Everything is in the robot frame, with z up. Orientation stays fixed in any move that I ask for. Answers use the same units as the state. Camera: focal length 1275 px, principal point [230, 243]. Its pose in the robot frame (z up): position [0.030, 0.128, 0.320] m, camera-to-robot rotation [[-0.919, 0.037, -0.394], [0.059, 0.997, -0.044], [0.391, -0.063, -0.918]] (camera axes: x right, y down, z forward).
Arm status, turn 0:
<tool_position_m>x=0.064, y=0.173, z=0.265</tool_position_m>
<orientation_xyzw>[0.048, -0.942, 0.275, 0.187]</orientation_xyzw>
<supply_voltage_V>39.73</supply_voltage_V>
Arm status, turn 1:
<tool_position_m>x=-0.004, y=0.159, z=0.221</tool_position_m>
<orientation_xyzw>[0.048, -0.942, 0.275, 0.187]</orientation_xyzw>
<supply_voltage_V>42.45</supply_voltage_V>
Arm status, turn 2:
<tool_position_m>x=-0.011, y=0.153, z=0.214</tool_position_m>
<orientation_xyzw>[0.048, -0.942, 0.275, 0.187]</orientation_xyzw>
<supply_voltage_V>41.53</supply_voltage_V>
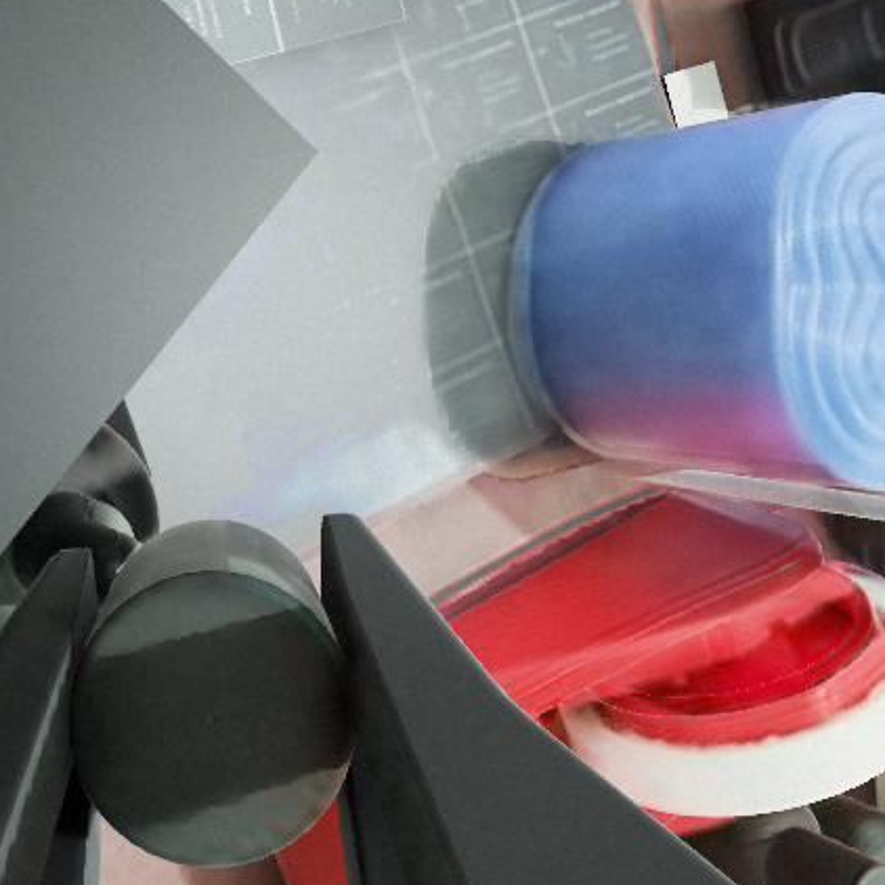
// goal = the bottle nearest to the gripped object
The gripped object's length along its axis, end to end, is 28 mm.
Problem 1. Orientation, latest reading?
[0.048, -0.942, 0.275, 0.187]
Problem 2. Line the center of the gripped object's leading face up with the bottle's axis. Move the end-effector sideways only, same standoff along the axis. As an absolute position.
x=-0.011, y=0.153, z=0.214
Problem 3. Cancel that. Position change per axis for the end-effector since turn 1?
x=-0.007, y=-0.006, z=-0.007
